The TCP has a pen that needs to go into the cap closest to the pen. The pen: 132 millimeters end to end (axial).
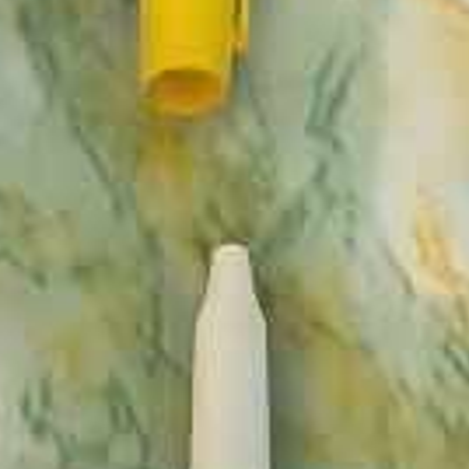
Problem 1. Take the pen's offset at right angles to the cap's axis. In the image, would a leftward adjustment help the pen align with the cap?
Yes
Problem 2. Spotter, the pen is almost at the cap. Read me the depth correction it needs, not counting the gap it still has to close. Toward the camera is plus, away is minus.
-2 mm
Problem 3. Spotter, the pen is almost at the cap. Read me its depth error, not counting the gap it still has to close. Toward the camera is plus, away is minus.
+2 mm
